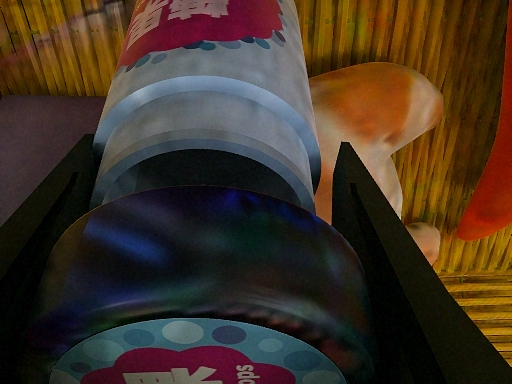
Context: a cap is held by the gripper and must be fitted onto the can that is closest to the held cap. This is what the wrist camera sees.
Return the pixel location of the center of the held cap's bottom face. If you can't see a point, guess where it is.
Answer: [207, 298]
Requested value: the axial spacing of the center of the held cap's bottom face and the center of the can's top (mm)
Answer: 16 mm
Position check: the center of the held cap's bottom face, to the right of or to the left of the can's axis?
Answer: right
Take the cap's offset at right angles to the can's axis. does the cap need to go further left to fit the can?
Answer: yes
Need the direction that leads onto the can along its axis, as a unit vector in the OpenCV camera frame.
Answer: [-0.02, -0.69, 0.73]
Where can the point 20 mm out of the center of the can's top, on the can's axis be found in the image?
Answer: [197, 323]
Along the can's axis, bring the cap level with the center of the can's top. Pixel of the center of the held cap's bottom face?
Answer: [211, 226]
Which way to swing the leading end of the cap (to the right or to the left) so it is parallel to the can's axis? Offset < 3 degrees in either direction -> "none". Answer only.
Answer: none
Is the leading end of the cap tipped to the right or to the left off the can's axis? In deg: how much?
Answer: right, 1 degree
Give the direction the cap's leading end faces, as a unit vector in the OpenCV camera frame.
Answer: [0.00, -0.68, 0.73]
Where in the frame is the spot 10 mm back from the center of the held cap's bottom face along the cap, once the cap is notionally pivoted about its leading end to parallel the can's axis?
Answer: [204, 355]
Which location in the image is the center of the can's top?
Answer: [203, 227]
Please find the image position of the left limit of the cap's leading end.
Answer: [47, 289]
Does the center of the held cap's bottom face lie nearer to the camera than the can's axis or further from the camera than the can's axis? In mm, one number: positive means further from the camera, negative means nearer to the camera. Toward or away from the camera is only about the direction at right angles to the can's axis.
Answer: 0
